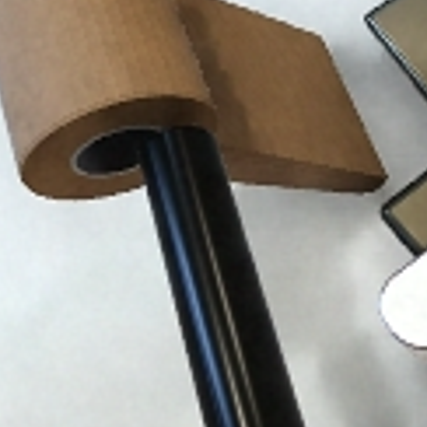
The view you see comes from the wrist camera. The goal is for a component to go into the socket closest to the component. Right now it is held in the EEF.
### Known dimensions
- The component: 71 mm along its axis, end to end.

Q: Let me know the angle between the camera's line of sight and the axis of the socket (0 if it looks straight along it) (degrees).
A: 65 degrees
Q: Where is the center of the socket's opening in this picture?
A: [121, 152]
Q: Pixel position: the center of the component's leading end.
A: [176, 145]
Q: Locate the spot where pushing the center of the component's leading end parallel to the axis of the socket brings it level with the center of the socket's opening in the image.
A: [168, 122]
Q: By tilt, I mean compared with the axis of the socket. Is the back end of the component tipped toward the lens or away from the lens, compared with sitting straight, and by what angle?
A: Toward the lens, 5°
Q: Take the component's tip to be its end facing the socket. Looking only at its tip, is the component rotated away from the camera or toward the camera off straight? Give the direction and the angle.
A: Away from the camera, 5°
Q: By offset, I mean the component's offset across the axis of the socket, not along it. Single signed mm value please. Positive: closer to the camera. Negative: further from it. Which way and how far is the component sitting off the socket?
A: 3.4
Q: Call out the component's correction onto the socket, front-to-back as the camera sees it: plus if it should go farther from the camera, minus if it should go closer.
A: +3.4 mm
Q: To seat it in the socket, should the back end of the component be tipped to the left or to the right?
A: right
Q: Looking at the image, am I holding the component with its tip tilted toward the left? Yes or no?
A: No
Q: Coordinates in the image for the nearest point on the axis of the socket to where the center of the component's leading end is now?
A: [128, 175]
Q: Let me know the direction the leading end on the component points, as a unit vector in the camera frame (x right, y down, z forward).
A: [-0.21, -0.81, 0.55]
